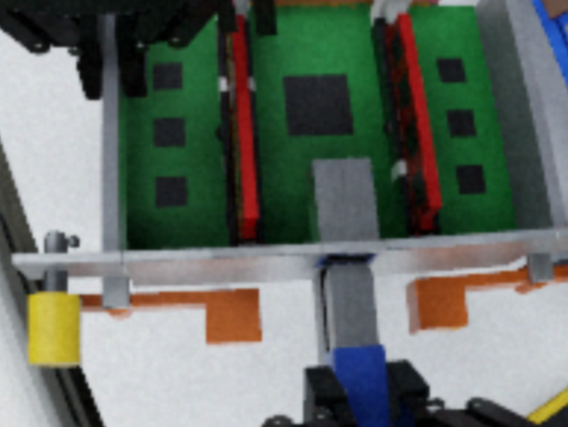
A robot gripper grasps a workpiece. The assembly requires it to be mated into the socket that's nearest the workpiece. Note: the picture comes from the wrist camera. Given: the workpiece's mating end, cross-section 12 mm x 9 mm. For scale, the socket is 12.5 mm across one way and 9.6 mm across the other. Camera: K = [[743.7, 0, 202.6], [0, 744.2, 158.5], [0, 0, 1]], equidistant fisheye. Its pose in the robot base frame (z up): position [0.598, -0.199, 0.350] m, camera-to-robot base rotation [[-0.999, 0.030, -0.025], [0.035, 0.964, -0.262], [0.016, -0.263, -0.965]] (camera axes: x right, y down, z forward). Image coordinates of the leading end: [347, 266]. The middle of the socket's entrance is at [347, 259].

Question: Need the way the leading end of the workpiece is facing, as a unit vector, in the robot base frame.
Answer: [0.00, -0.99, -0.11]
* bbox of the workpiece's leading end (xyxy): [325, 262, 369, 270]
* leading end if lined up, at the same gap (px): [347, 269]
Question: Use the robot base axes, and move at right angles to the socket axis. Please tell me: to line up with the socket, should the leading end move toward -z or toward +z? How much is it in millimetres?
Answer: Hard to tell from this view: somewhere between 12.0 mm -z and 0.0 mm. A closer look or another angle would help.
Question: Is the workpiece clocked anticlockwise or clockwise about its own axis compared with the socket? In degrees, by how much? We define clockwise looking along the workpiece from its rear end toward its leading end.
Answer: Can't tell exactly from this view: somewhere between 7° clockwise and 26° anticlockwise. A closer look or another angle would help.
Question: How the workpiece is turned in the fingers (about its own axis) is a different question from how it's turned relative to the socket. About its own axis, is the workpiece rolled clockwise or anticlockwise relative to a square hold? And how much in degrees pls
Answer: Can't tell exactly from this view: somewhere between 16° clockwise and 16° anticlockwise. A closer look or another angle would help.
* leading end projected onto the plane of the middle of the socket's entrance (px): [346, 256]
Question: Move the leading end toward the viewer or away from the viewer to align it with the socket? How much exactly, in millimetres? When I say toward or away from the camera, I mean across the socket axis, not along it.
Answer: Can't tell exactly from this view: probably between 10.0 mm toward and 7.0 mm away. A closer look or another angle would help.
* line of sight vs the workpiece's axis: 77°
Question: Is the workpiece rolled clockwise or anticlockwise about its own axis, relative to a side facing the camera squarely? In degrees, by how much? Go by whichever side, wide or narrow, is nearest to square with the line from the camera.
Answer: Can't tell exactly from this view: somewhere between 18° clockwise and 14° anticlockwise. A closer look or another angle would help.
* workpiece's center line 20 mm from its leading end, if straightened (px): [353, 338]
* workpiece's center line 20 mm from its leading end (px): [353, 338]
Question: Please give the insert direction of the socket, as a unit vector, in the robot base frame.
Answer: [0.00, -1.00, -0.09]
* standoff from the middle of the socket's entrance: 2.7 mm
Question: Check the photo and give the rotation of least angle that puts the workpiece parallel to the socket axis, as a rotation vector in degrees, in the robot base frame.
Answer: [-1, 0, 0]
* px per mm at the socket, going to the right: 3.5
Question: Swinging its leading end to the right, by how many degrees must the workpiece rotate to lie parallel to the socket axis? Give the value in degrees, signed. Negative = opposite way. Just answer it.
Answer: 0
